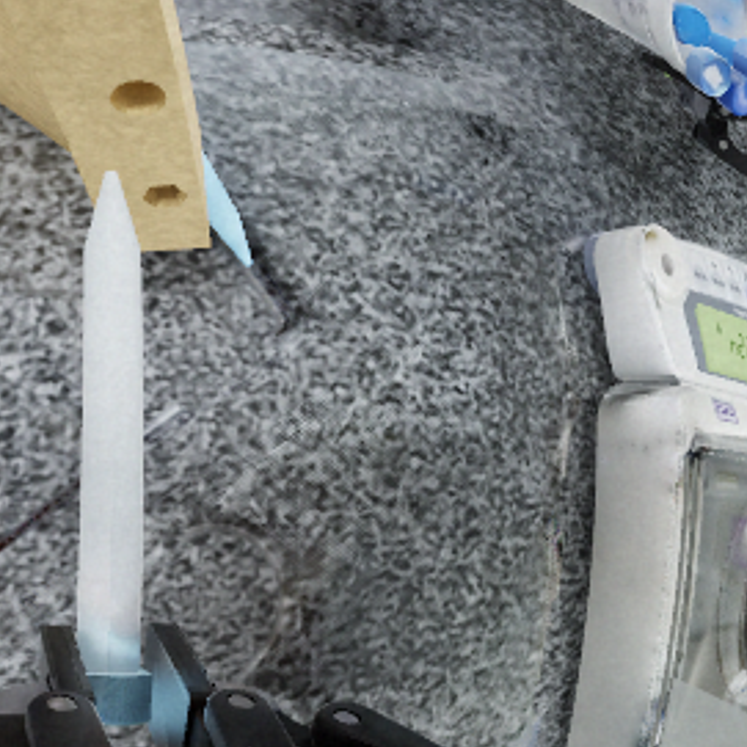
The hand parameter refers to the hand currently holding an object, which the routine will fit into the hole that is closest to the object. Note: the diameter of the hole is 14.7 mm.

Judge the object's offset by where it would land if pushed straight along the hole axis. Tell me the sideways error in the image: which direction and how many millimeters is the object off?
Left, 7.8 mm
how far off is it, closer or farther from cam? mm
closer, 2.4 mm
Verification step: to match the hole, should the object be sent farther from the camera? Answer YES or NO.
YES
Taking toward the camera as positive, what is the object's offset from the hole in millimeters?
2.4 mm
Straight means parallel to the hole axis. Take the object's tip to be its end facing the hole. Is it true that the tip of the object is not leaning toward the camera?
No
